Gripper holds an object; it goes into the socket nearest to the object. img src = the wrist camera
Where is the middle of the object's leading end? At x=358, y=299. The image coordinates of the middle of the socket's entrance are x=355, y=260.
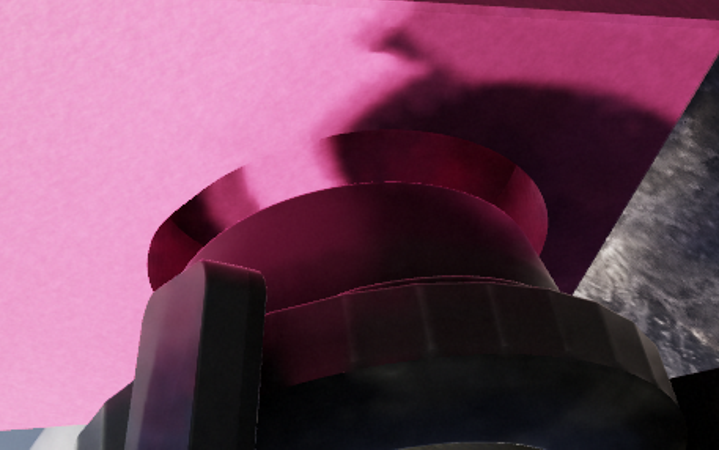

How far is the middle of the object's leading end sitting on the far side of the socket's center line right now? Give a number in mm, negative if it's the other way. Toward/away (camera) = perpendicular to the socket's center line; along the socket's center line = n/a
-3
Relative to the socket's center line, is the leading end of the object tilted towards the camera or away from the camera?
away
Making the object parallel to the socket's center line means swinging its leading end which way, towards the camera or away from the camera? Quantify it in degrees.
towards, 2.8°
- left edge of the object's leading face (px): x=173, y=330
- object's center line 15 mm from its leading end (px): x=370, y=374
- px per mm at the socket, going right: 5.4
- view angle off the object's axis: 56.6°
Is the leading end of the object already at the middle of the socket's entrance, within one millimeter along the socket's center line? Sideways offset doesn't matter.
no
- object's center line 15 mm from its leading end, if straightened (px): x=369, y=376
